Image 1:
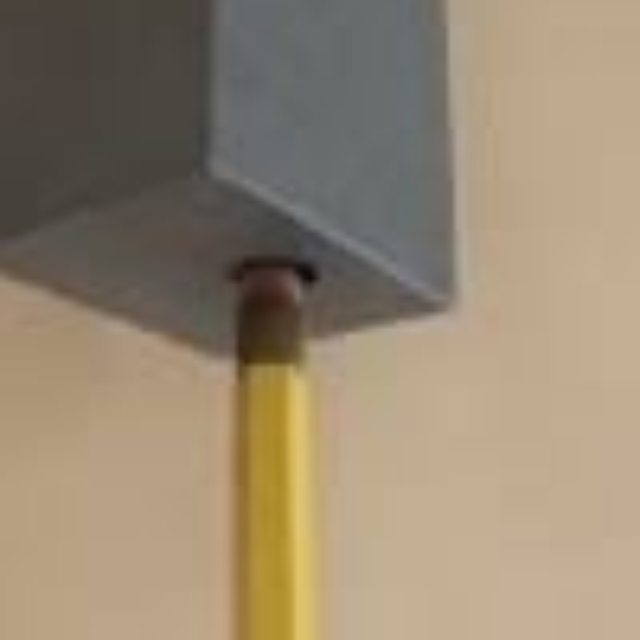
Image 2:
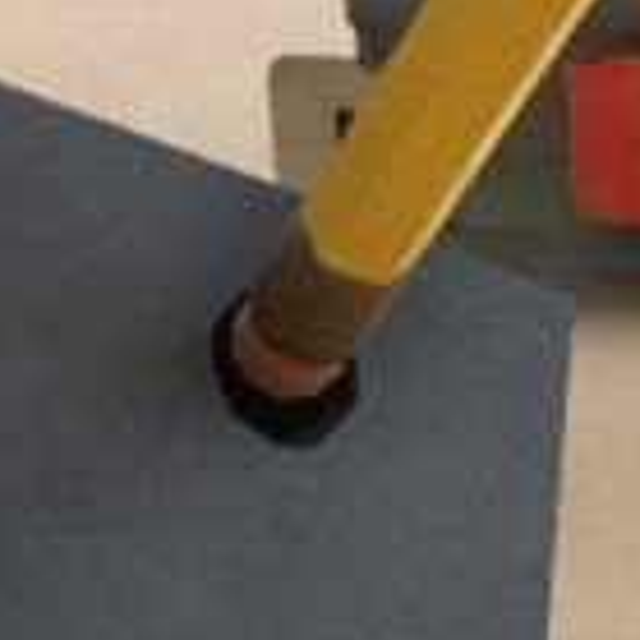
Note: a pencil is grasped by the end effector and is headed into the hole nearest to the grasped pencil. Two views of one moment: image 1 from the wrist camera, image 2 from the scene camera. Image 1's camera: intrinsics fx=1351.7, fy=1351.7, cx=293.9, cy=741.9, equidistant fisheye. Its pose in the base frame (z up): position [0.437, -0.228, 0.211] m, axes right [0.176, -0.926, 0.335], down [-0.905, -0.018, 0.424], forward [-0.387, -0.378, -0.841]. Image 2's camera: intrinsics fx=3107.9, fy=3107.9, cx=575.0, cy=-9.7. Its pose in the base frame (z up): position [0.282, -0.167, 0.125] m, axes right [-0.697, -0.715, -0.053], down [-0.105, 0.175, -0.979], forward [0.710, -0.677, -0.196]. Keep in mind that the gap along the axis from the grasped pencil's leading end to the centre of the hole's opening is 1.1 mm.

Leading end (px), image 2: (283,351)
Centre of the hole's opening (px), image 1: (273,275)
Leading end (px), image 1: (269,281)
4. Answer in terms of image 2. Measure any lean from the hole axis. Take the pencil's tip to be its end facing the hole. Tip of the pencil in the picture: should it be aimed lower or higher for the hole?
higher
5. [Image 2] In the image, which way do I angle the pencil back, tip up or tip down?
Tip up
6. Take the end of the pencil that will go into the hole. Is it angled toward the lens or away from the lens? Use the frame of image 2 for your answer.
Away from the lens
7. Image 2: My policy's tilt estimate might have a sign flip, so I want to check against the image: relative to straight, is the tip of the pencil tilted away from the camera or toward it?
The tip is tilted away from the camera.
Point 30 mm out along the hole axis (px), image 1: (271,533)
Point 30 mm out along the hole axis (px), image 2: (575,216)
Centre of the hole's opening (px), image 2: (286,364)
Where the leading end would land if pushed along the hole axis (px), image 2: (273,356)
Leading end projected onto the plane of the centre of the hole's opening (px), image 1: (269,272)
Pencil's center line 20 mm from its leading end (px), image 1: (270,428)
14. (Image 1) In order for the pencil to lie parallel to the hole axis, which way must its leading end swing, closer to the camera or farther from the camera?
Closer
